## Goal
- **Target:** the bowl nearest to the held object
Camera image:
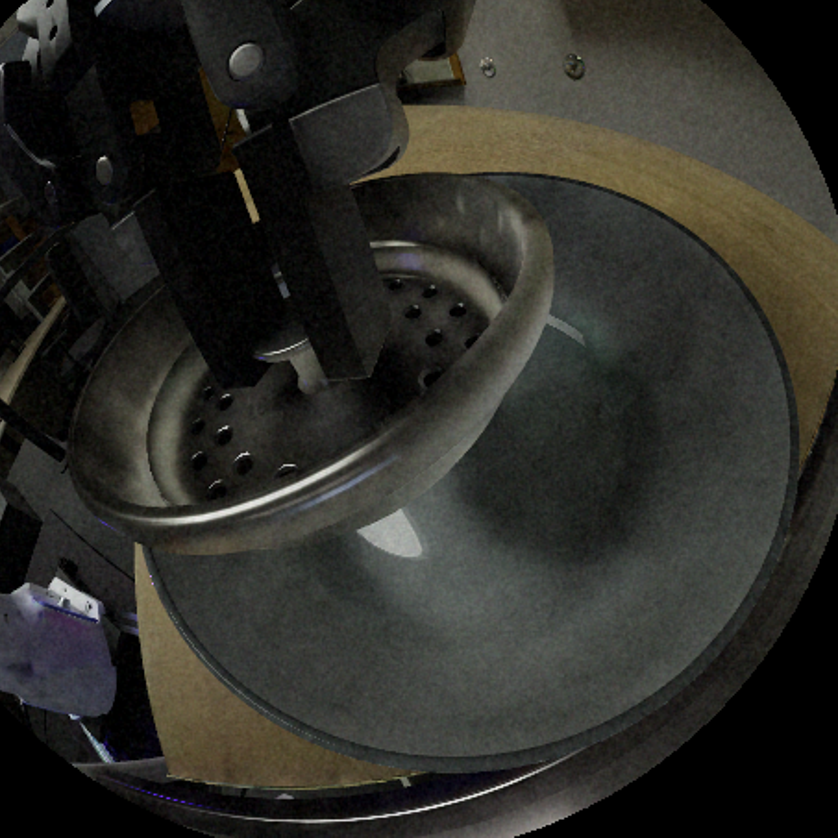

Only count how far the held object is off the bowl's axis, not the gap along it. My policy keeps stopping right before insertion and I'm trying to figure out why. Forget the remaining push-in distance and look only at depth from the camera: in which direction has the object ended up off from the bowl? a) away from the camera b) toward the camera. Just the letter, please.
b
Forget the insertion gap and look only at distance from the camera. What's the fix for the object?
Move it away from the camera.
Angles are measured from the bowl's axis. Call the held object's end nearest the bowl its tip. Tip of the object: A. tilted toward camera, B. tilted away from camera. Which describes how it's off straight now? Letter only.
A
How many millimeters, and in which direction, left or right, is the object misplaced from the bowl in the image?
27.0 mm, left
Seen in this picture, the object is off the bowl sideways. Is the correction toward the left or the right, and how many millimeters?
Toward the right, 27.0 mm
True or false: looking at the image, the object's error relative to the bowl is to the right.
False
